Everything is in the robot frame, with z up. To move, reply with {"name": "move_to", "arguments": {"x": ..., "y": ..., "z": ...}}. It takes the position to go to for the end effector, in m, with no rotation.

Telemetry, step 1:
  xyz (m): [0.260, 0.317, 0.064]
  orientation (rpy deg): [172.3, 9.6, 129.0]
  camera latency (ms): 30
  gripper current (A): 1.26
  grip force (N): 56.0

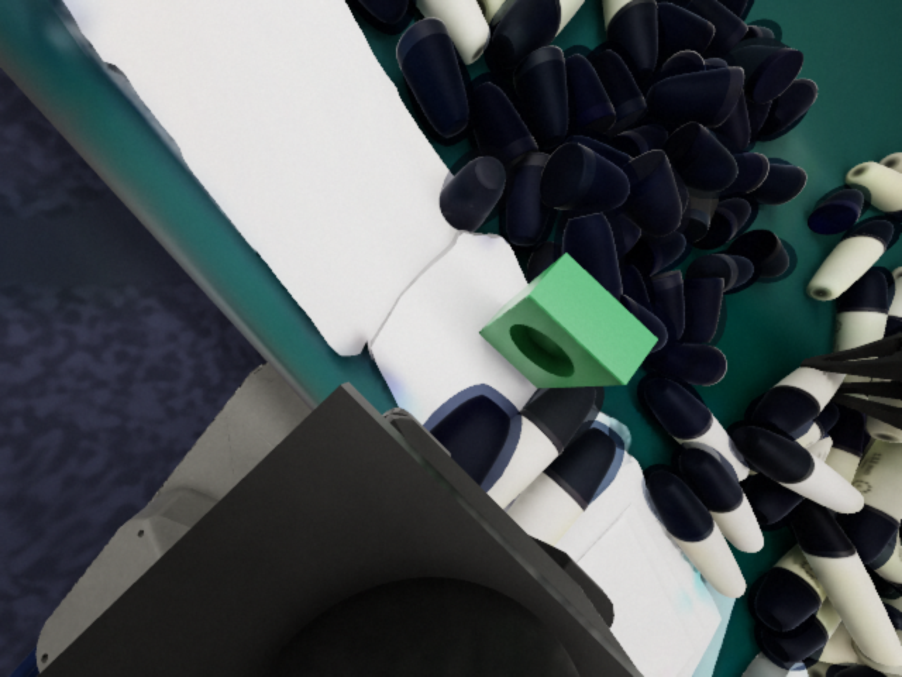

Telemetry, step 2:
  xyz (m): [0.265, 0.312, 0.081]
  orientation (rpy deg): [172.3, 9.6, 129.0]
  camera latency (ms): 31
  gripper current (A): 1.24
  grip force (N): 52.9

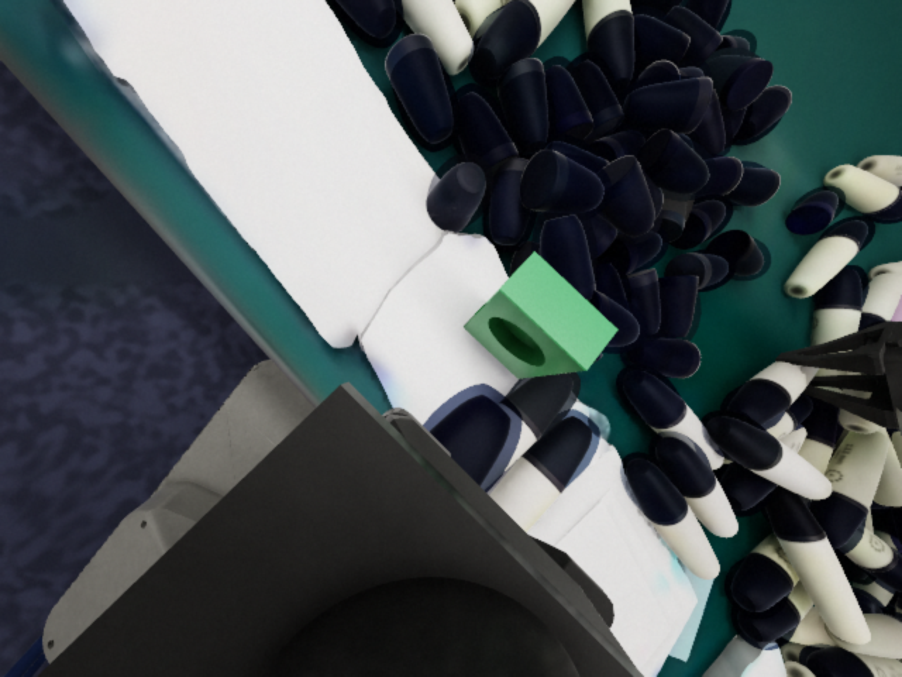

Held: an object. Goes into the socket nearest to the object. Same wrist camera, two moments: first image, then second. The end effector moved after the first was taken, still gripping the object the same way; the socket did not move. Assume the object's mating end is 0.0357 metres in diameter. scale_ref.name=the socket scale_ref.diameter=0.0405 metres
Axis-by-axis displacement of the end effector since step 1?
[0.005, -0.005, 0.017]
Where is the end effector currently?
[0.265, 0.312, 0.081]
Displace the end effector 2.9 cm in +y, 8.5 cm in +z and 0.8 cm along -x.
{"name": "move_to", "arguments": {"x": 0.257, "y": 0.341, "z": 0.166}}
